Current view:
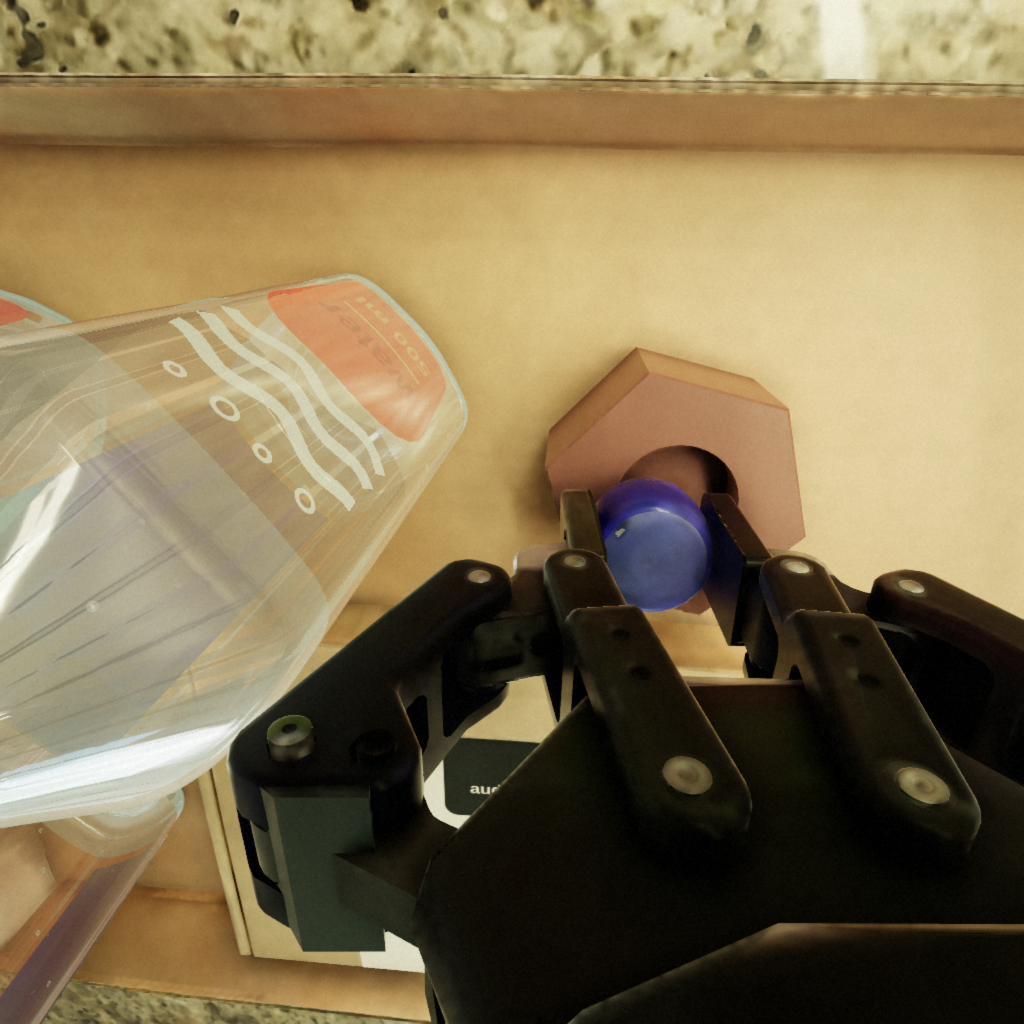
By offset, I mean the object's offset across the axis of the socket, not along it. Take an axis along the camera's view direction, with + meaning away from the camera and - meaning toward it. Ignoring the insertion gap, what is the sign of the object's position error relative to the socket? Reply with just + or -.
+
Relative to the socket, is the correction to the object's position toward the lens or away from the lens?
Toward the lens
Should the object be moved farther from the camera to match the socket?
No
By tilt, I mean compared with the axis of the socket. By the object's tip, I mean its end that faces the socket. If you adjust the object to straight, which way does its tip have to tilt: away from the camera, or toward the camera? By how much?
Toward the camera, 4.7 degrees
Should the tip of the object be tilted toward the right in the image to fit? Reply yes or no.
yes
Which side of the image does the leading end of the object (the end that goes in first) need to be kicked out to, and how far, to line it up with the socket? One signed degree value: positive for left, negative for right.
-2.2°
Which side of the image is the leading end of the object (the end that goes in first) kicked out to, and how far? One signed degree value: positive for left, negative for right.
2.2°
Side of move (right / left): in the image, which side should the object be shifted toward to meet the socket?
Right
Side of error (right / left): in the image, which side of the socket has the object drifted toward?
Left
